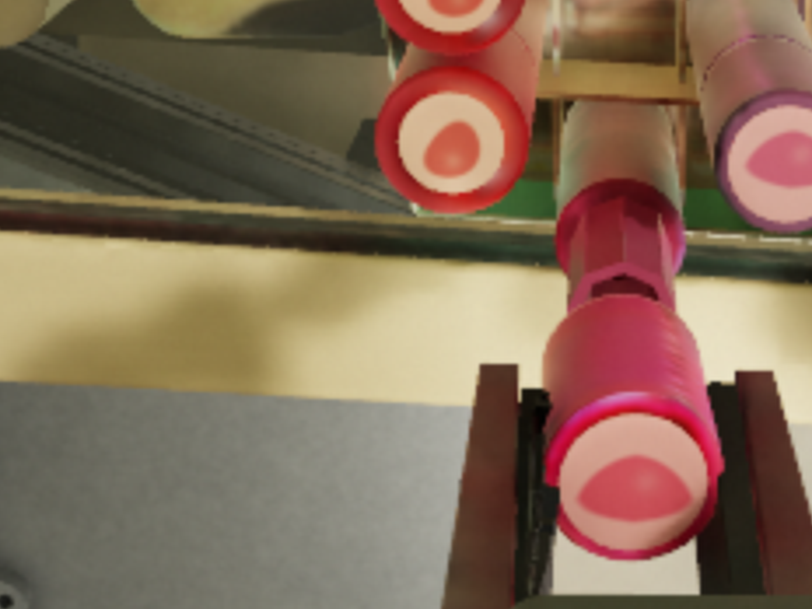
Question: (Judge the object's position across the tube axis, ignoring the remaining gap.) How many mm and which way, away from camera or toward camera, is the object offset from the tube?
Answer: 2 mm toward the camera.

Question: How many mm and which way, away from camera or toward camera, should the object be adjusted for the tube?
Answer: 2 mm away from the camera.

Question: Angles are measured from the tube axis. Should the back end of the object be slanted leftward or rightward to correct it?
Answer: It should be slanted leftward.
